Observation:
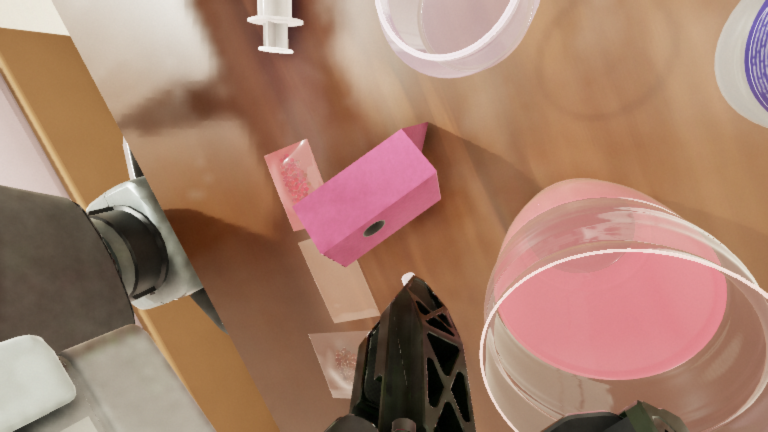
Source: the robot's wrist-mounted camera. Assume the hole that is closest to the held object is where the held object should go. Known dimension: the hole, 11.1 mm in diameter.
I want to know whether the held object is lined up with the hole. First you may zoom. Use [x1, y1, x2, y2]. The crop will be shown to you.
[330, 210, 430, 310]
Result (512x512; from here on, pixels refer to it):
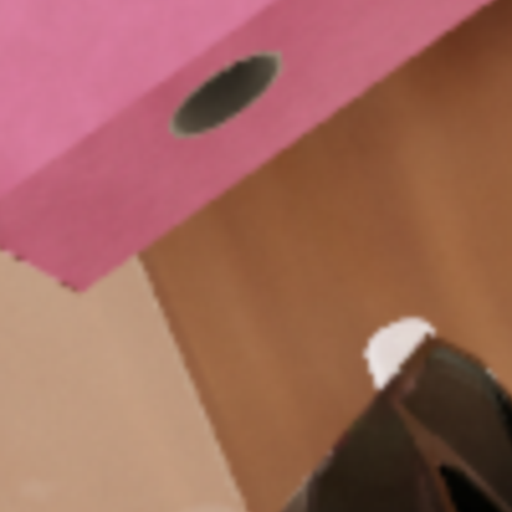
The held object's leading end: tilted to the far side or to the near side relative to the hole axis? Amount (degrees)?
far side, 13 deg
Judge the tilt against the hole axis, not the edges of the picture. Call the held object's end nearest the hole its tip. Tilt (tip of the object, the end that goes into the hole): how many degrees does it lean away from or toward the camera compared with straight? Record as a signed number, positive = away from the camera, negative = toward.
13°
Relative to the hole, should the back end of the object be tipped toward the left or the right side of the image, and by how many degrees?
Toward the right side, 9 degrees
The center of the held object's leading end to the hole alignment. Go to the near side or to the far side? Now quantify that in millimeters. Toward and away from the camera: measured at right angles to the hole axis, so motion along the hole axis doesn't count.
near side, 5 mm
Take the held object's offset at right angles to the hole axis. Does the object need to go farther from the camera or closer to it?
Closer to the camera, by 5 mm.
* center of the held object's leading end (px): [396, 336]
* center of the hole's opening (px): [226, 95]
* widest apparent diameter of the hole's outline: 126 px
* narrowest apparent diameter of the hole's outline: 44 px
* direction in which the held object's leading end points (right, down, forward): [-0.36, -0.74, 0.56]
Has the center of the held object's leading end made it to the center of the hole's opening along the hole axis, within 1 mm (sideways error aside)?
no
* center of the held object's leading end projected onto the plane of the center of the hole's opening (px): [238, 110]
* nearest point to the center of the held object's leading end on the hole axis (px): [388, 327]
